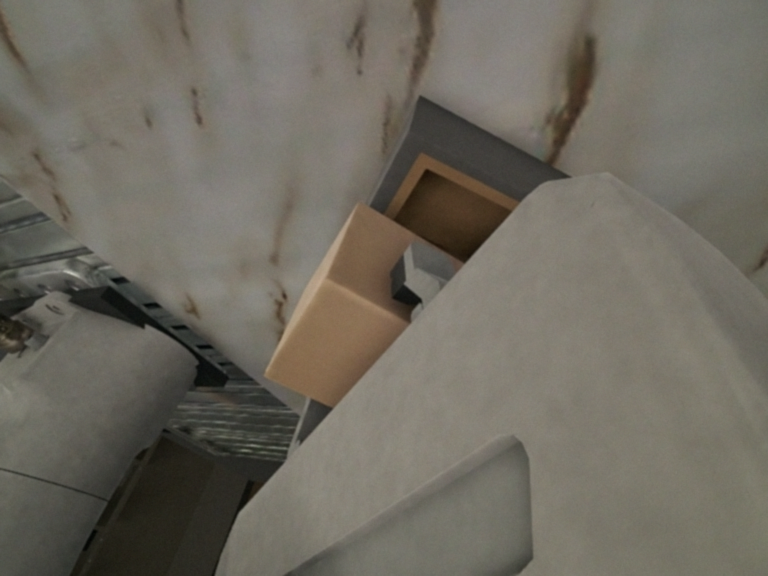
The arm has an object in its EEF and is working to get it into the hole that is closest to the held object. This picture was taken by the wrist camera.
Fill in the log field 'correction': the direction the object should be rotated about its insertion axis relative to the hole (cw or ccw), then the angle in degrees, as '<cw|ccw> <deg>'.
ccw 5

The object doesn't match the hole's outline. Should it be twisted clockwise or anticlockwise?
anticlockwise

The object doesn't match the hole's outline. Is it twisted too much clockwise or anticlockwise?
clockwise

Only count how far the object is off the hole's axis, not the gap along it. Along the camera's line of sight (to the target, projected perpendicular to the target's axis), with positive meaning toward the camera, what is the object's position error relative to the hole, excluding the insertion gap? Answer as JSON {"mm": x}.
{"mm": -6.1}

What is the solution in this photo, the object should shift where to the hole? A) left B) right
B

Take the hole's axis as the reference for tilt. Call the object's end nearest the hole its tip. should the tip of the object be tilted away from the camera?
no

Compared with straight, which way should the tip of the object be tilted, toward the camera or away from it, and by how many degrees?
Toward the camera, 14°

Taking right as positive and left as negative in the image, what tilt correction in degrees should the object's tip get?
3°

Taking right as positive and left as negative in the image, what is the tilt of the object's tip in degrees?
-3°
